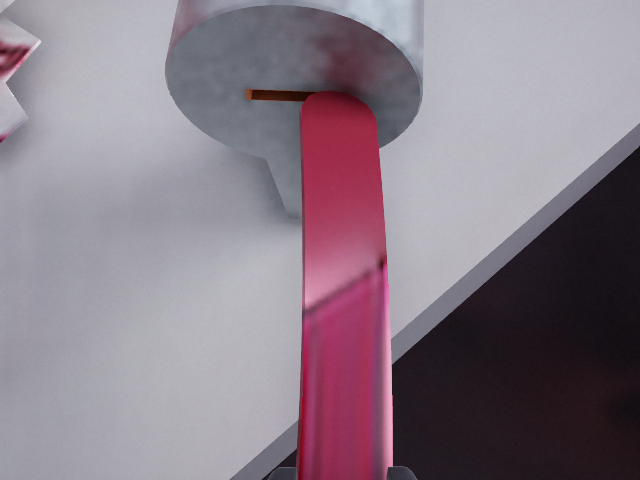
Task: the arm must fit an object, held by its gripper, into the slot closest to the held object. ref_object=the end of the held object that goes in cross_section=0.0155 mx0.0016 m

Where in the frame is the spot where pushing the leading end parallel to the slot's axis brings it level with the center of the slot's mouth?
(339, 93)
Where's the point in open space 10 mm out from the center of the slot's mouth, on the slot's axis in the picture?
(288, 138)
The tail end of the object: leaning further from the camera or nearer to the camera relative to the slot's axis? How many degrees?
0.5 deg nearer
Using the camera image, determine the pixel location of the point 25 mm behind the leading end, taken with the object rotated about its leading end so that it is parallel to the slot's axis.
(330, 207)
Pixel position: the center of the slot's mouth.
(293, 96)
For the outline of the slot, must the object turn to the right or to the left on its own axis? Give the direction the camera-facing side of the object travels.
Left
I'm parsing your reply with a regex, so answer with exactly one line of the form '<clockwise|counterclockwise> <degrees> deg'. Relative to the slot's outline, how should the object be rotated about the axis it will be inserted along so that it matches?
counterclockwise 20.7 deg
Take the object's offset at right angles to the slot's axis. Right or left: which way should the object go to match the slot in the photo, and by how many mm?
Left, 8.9 mm
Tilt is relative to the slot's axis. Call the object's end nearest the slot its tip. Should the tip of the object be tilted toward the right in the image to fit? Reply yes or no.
yes
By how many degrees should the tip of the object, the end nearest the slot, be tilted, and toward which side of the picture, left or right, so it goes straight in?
3.4° to the right
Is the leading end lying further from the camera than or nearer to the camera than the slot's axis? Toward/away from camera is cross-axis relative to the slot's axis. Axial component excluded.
Nearer
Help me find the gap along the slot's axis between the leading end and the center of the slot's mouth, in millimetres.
0.3
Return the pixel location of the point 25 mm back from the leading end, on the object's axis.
(339, 207)
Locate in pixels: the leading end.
(339, 94)
